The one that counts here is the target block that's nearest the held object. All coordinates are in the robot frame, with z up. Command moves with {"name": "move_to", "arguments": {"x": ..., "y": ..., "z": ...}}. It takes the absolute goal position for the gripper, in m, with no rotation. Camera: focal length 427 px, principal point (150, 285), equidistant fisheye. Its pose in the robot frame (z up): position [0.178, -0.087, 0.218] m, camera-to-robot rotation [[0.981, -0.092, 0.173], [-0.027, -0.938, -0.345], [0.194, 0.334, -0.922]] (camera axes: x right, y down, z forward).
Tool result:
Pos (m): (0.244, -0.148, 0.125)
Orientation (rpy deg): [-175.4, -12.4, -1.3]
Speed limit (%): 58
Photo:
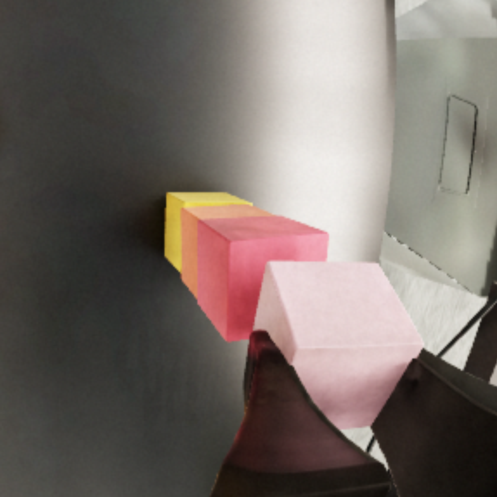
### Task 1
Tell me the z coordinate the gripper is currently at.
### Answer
0.125

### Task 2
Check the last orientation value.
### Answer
[-175.4, -12.4, -1.3]

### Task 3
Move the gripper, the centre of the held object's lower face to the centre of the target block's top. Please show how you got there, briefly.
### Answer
Now at (0.244, -0.148, 0.125)
Move by (-0.004, 0.001, -0.014)
x: 0.244 - 0.004 = 0.240
y: -0.148 + 0.001 = -0.147
z: 0.125 - 0.014 = 0.111
Answer: {"name": "move_to", "arguments": {"x": 0.240, "y": -0.147, "z": 0.111}}

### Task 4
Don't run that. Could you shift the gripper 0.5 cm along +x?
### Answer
{"name": "move_to", "arguments": {"x": 0.249, "y": -0.148, "z": 0.125}}
